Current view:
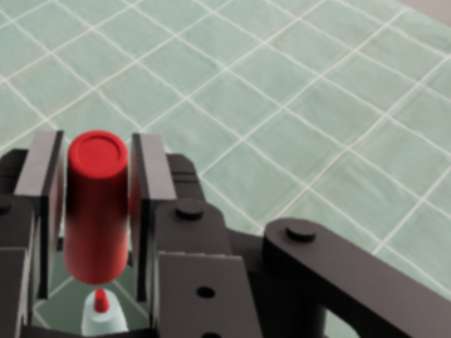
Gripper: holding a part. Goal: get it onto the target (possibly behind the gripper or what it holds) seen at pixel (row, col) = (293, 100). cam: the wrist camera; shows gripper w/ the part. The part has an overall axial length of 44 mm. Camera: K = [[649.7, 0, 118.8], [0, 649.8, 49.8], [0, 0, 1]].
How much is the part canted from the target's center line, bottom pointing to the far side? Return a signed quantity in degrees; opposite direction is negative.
3
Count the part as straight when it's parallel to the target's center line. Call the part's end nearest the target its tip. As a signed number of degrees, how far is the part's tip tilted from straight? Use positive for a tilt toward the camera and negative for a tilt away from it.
-3°
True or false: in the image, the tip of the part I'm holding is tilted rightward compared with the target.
False
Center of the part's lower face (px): (95, 254)
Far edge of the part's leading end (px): (91, 225)
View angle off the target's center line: 28°
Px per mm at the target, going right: 3.5
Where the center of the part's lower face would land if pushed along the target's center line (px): (100, 293)
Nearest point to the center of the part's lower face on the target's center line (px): (95, 254)
